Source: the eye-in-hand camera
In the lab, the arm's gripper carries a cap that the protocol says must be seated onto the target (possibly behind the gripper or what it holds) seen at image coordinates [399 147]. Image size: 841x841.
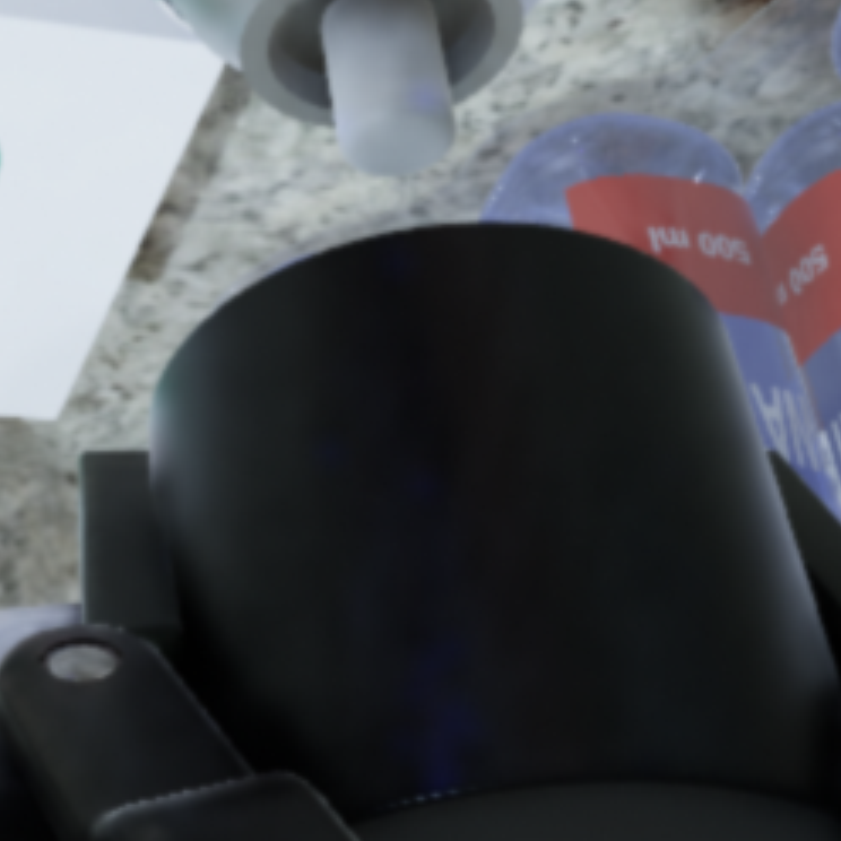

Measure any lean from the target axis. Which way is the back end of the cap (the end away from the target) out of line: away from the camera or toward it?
Toward it

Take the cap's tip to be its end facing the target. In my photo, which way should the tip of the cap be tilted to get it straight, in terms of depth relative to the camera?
Toward the camera

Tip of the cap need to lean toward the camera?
Yes

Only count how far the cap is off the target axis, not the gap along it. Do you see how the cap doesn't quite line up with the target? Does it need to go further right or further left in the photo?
It needs to go further right.

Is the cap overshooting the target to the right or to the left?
left

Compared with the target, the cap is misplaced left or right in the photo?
Left

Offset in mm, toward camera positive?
4.9 mm

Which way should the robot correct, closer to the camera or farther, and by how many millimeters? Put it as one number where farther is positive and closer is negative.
+4.9 mm

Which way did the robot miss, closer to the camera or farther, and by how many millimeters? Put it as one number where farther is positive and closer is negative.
-4.9 mm
